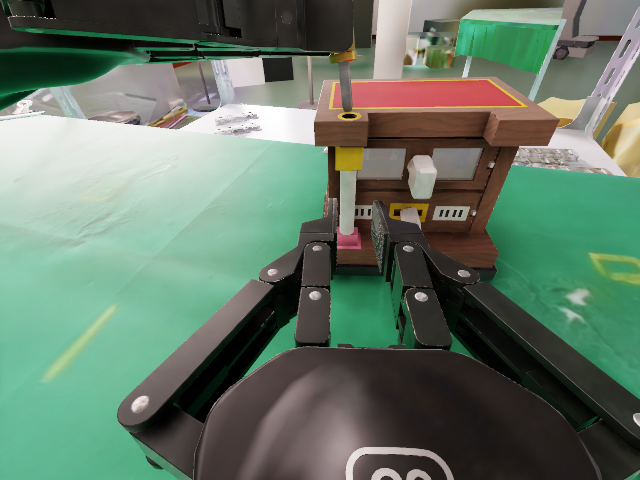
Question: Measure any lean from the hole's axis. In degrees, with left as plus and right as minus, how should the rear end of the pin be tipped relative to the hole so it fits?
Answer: -7°
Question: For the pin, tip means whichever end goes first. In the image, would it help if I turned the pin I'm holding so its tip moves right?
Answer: No
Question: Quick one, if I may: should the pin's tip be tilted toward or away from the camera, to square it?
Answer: Away
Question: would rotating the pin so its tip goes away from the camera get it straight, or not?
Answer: yes
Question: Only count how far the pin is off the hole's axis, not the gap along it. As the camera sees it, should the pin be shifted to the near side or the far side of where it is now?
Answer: the near side
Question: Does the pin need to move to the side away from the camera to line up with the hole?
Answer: No
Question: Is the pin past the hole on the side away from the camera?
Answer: Yes
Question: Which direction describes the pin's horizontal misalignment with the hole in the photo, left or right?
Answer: Left
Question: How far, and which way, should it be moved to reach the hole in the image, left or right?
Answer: 0.9 mm right
